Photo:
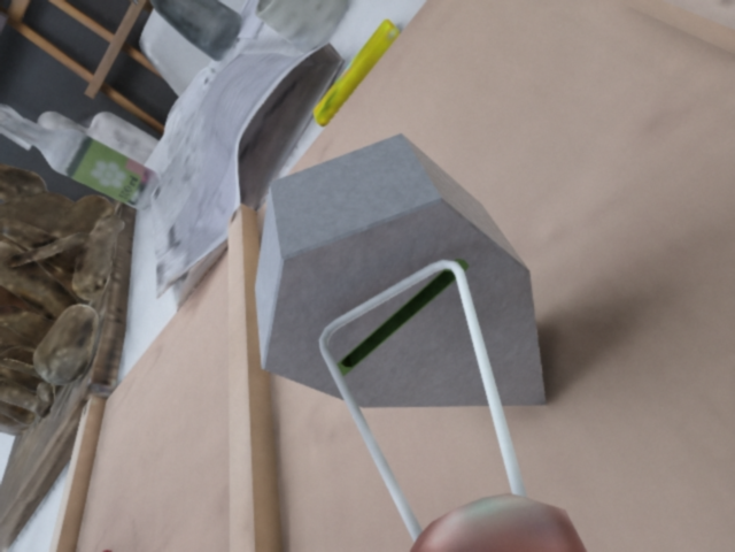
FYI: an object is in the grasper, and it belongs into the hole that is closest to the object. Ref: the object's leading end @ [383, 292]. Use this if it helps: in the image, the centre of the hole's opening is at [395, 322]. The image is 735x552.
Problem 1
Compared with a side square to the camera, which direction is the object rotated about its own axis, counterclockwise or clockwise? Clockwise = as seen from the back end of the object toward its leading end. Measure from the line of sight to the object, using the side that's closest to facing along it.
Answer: counterclockwise
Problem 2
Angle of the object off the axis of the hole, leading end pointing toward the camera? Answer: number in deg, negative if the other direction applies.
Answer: -1
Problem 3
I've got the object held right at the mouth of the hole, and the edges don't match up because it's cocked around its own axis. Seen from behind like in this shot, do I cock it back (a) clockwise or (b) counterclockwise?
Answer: b
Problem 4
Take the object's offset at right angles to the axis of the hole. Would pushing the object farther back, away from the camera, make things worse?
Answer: No
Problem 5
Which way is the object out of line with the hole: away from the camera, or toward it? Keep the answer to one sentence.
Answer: It is out of line toward the camera.
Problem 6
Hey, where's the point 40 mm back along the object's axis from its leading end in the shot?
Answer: [446, 464]
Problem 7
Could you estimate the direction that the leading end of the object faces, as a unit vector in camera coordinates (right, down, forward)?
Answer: [-0.22, -0.63, 0.74]
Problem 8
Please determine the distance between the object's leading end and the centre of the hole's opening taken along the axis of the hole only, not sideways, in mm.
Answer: 2.8 mm
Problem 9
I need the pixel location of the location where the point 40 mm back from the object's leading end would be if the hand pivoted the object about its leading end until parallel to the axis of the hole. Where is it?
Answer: [446, 465]
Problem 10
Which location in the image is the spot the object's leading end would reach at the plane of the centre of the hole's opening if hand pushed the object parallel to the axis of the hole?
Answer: [380, 283]
